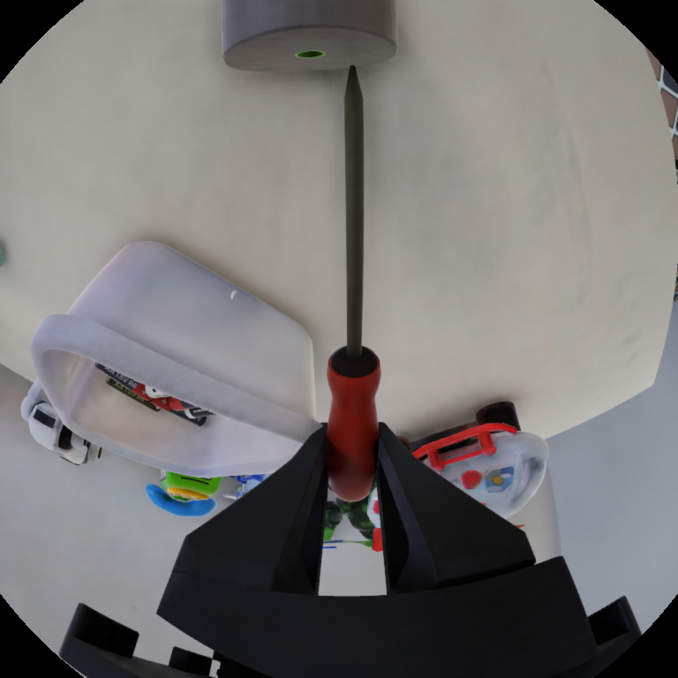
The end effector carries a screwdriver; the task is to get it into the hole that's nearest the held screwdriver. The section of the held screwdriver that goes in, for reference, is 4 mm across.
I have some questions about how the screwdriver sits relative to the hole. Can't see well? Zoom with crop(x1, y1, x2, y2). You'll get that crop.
crop(270, 20, 450, 200)
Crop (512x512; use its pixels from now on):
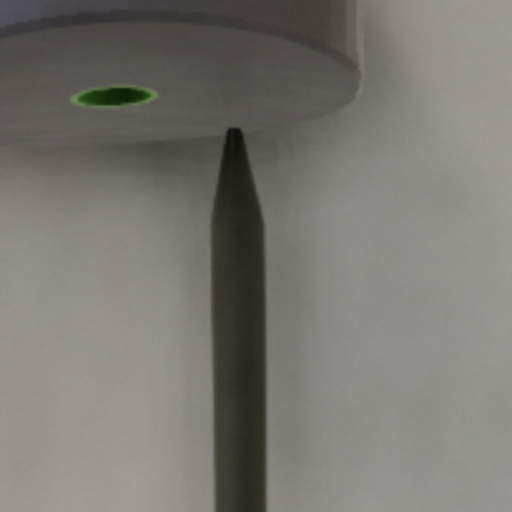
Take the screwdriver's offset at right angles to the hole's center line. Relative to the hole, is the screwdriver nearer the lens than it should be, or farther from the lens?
Farther
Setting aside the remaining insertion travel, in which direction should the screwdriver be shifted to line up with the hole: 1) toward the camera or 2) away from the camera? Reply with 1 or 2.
1
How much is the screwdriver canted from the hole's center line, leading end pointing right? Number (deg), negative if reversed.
0
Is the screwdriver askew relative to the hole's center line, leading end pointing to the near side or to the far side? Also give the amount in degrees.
6° to the far side
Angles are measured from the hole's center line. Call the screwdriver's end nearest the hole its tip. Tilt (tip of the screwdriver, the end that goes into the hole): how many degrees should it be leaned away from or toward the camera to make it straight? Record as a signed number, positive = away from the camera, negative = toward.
-6°
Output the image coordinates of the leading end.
x=234, y=129
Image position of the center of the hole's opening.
x=114, y=97
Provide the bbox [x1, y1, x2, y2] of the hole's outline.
[77, 87, 150, 105]
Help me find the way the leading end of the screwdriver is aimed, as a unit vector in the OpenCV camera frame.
[-0.02, -0.83, -0.56]
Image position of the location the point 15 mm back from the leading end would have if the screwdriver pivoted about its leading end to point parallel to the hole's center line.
x=238, y=316
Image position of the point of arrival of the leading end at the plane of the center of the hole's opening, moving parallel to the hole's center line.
x=233, y=98
